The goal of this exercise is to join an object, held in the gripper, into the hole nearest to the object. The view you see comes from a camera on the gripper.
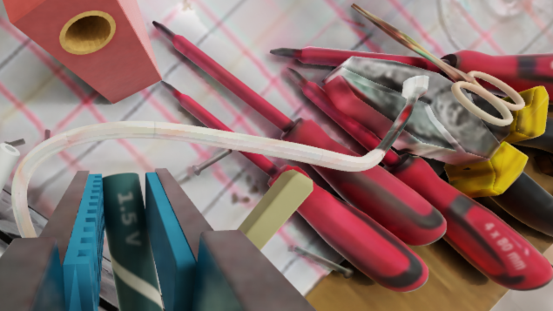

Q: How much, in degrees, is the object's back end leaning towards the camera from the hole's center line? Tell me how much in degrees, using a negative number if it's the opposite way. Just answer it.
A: 1

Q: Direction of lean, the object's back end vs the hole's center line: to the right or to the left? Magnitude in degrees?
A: left, 8°

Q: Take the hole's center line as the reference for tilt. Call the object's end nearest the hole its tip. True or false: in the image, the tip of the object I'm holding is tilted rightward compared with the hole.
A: True

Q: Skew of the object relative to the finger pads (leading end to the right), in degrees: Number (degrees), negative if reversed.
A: -8

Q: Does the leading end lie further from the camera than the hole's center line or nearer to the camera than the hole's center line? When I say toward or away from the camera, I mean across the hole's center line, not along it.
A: further

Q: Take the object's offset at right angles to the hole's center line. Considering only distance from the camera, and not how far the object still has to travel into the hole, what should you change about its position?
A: Move it closer to the camera

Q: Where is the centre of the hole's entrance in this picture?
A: (88,34)

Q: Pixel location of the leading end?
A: (117,177)

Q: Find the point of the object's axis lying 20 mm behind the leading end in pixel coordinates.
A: (128,239)

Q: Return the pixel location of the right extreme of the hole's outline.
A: (110,26)

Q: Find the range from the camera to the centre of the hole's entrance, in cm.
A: 10.6 cm

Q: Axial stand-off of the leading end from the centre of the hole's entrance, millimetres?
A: 44.5 mm

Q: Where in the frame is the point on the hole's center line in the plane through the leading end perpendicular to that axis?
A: (132,171)

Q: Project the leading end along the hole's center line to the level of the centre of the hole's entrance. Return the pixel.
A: (73,43)
